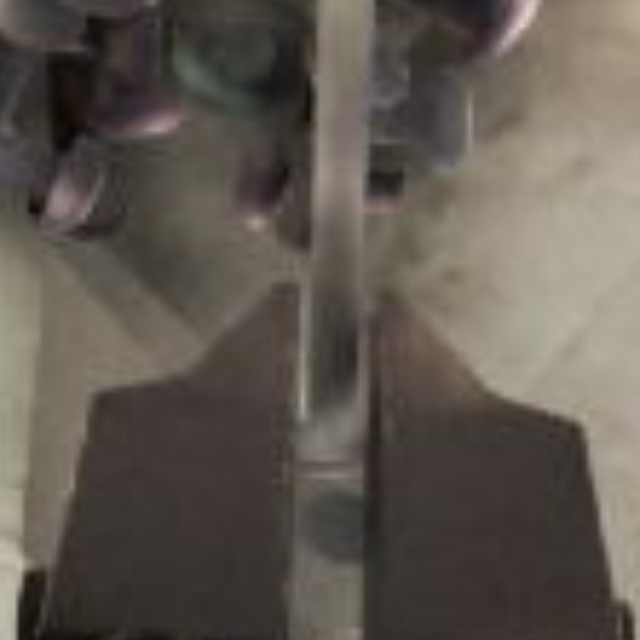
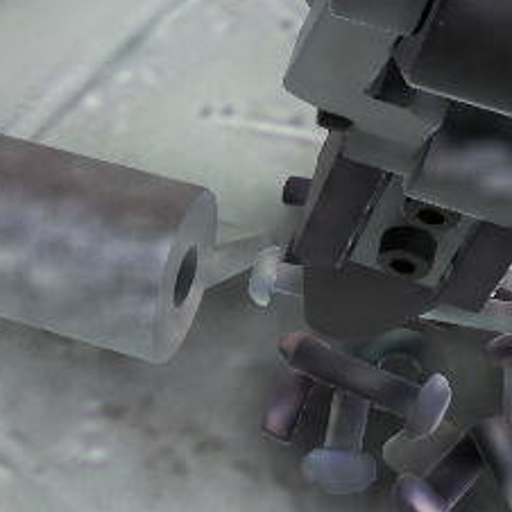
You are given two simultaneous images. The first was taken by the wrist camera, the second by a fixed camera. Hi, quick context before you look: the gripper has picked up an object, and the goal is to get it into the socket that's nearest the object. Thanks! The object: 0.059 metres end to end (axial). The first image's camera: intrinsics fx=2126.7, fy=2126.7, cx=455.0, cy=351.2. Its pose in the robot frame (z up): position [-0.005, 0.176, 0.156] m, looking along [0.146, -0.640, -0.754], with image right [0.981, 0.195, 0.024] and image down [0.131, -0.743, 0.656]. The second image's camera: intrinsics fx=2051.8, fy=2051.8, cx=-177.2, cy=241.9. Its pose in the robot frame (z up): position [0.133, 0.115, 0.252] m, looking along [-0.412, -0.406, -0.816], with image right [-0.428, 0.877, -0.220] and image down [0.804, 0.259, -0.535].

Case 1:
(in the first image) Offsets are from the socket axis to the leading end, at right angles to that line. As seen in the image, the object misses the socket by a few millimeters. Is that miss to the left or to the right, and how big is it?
To the left, 2.7 mm
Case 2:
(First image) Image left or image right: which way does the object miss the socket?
Image left
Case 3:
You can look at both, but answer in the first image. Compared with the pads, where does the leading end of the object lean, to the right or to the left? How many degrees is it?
2° right
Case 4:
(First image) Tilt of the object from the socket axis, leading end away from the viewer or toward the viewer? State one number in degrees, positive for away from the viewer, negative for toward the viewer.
-1
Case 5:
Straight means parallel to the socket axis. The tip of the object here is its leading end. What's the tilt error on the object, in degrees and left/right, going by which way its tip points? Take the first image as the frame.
8° right
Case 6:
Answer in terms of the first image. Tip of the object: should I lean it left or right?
Left.
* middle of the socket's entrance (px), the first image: (347, 527)
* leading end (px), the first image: (327, 463)
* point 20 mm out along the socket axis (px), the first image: (389, 345)
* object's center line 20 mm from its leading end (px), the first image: (334, 260)
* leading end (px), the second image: (249, 272)
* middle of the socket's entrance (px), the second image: (185, 276)
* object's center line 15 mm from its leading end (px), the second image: (374, 294)
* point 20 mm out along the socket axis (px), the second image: (345, 321)
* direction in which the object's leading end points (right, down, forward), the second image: [-0.93, -0.17, 0.32]
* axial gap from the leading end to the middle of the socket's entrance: 7.2 mm
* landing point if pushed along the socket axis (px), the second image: (193, 257)
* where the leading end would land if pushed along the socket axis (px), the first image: (313, 525)
